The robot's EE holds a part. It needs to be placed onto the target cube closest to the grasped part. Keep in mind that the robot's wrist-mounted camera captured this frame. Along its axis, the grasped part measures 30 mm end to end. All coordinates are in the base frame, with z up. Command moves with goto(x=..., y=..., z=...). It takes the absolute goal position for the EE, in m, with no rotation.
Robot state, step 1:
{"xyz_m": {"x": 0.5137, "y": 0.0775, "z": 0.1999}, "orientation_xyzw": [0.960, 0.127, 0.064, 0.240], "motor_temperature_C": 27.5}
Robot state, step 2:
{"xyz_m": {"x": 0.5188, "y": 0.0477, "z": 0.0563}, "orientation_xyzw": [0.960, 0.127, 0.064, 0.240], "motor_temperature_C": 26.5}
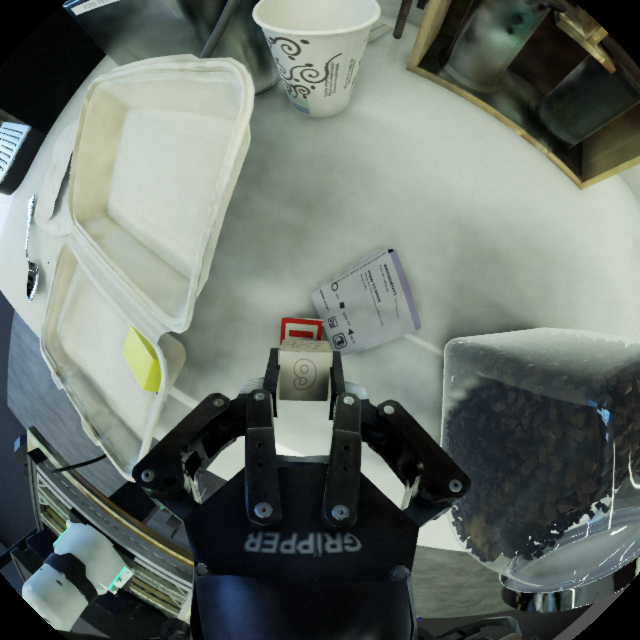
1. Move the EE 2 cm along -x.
goto(x=0.4988, y=0.0477, z=0.0563)

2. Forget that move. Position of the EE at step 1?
{"x": 0.5137, "y": 0.0775, "z": 0.1999}
